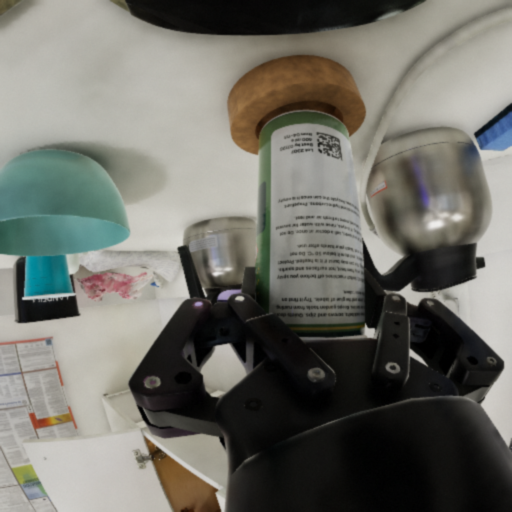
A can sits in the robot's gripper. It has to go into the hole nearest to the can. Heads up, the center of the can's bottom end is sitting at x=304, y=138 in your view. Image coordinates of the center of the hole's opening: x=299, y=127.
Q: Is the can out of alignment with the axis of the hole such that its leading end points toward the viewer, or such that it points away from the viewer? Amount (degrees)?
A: Away, 10°
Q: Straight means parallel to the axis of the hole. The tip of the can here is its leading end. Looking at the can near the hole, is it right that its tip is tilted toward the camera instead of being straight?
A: No
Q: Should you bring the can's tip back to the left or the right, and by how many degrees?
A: The left, 8°
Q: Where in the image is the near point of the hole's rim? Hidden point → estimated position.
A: x=293, y=102
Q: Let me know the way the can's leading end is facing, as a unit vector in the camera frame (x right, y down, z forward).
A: [0.03, -0.98, 0.21]
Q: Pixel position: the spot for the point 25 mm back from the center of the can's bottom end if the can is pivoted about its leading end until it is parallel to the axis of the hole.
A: x=311, y=169
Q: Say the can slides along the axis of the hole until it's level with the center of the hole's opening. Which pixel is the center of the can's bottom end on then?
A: x=301, y=127
